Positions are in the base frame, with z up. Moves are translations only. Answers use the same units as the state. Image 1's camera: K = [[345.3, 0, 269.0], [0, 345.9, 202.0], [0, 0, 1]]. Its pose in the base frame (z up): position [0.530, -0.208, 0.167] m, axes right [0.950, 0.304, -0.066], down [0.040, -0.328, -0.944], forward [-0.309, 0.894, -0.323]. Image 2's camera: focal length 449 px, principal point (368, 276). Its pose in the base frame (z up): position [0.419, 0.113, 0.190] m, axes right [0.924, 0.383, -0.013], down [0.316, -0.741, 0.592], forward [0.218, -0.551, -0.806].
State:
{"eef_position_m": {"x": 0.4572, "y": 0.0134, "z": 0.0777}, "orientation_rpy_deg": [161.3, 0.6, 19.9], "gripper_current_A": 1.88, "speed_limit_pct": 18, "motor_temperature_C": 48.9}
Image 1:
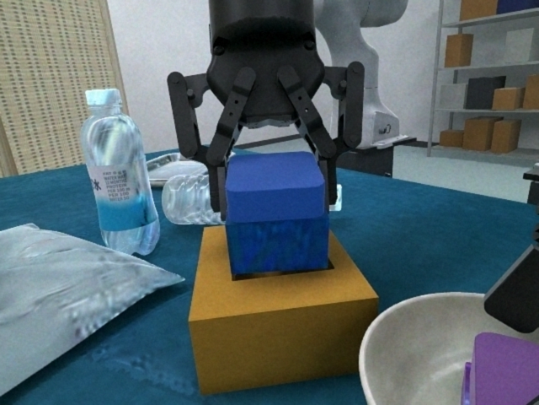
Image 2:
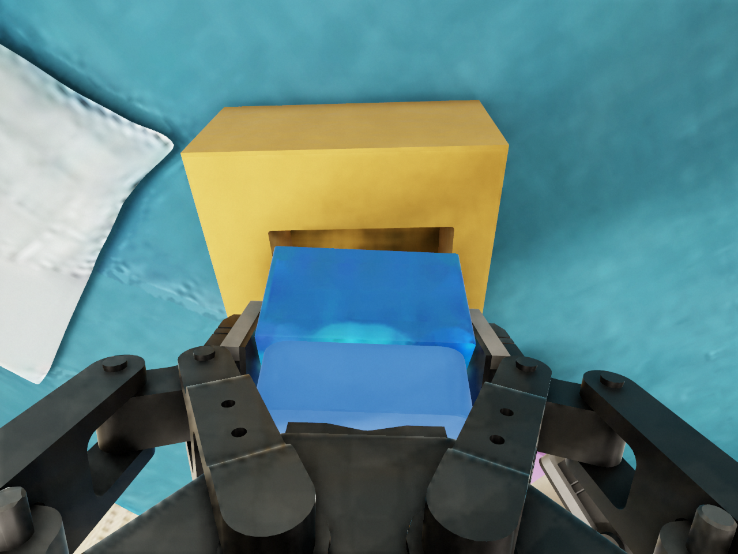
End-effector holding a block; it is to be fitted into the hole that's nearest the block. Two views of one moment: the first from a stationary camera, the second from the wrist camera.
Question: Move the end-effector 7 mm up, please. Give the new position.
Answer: {"x": 0.4572, "y": 0.0134, "z": 0.0847}

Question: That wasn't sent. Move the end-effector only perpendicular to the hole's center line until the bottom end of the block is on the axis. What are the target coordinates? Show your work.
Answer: Now at {"x": 0.4572, "y": 0.0134, "z": 0.0777}
Move by {"x": 0.0004, "y": -0.0010, "z": 0.0000}
x: 0.4572 + 0.0004 = 0.4576
y: 0.0134 - 0.0010 = 0.0124
z: 0.0777 + 0.0000 = 0.0777
So: {"x": 0.4576, "y": 0.0124, "z": 0.0777}
